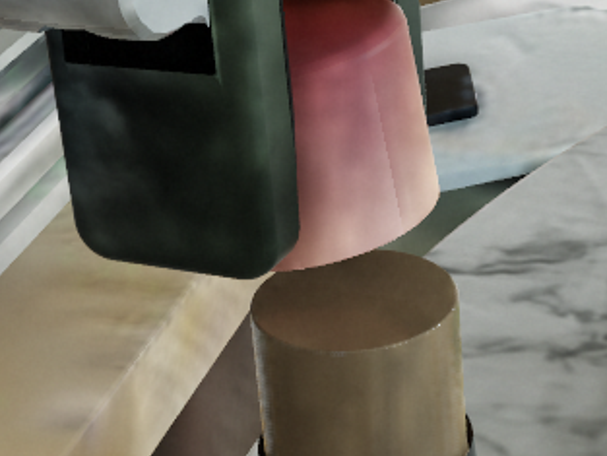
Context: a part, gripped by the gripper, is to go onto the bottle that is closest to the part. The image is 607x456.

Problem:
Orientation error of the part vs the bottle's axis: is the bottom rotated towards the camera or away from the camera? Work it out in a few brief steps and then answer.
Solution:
If it were straight, the part would be seen about 63° from end-on
It's seen about 68° from end-on
Its top leans 68 - 63 = 5° away from the camera, so its bottom points towards the camera
Answer: towards
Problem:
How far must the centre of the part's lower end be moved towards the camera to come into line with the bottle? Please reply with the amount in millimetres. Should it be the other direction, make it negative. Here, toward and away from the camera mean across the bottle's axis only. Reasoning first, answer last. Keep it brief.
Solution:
Bottom at (318, 214), bottle at (354, 297)
Gap along the axis ≈ 9.1 mm
Pushed straight on, it lands at (325, 294)
Its miss has a component of 5.7 px away from the camera
Scale that way ≈ 4.81 px/mm
Offset = 5.7 / 4.81 = 1.2 mm
Answer: +1.2
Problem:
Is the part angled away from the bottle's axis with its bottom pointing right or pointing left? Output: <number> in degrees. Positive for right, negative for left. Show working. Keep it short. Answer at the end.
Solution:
Bottom at (318, 214)
10 mm back along its center line: (295, 123)
If it were straight, that would be at (310, 123)
The difference has a component of 14.6 px left
At about 10.22 px/mm, that's 14.6 / 10.22 = 1.4 mm
Its top leans asin(1.4 / 10) = 8° that way, so its bottom points right
Answer: +8
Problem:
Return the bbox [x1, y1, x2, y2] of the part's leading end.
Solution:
[196, 162, 439, 273]
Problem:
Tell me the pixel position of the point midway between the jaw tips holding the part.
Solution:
(263, 197)
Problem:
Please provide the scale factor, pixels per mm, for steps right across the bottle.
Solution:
9.9
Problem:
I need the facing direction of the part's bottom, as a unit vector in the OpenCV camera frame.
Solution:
[0.20, 0.92, 0.35]
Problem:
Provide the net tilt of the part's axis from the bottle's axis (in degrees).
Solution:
9 degrees
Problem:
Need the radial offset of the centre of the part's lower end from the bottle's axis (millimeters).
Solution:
3.1 mm
